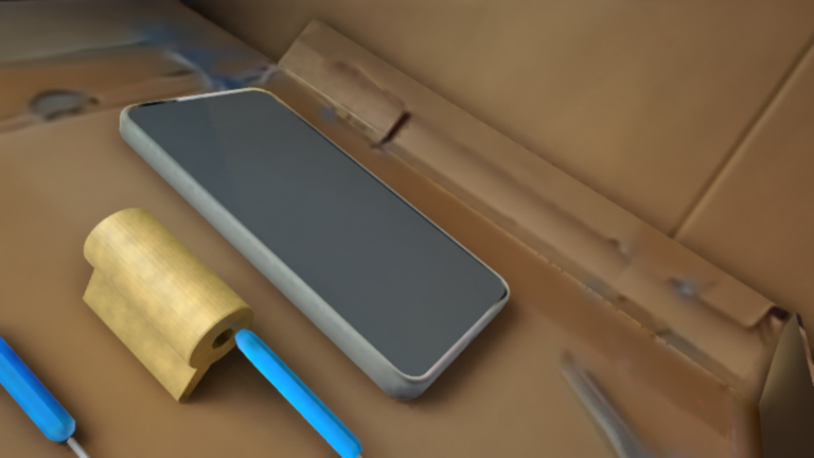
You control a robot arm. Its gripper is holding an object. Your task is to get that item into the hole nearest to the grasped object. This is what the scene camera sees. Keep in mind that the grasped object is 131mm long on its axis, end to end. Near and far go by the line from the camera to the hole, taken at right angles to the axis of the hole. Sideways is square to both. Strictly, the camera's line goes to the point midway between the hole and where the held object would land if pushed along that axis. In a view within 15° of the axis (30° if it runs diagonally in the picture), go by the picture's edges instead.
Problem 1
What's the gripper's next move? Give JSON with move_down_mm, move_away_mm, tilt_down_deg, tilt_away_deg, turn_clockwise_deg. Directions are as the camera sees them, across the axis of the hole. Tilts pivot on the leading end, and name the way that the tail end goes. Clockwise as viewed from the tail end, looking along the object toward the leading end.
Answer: {"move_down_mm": 3.7, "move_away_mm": -1.5, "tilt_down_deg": -2, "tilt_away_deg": -4, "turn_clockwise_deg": 0}
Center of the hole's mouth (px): (223, 338)
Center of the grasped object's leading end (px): (238, 332)
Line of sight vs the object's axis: 73 deg
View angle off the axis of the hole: 68 deg
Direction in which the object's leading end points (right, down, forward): [-0.73, -0.65, 0.20]
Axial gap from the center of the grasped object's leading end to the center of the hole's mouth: 1.4 mm
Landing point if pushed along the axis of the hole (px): (235, 329)
